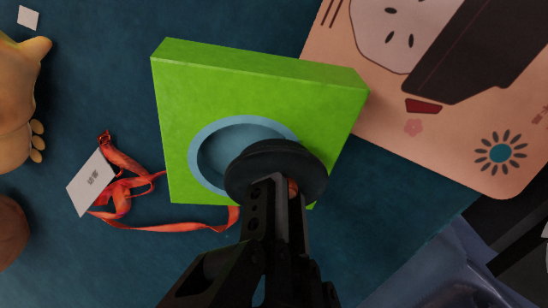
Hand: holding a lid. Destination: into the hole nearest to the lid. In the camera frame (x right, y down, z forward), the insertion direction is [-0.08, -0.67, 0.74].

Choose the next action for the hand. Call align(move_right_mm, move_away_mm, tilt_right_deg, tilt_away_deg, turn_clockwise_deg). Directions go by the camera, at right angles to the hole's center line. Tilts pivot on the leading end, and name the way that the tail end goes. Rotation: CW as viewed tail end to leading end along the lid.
align(-17.9, 0.5, 3, -4, 0)
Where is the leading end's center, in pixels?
(275, 166)
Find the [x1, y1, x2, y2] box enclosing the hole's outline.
[196, 123, 295, 194]
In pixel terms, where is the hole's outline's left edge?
(197, 166)
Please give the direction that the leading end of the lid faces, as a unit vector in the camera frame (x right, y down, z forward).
[-0.03, -0.72, 0.69]
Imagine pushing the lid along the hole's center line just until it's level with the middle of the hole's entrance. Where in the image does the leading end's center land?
(274, 161)
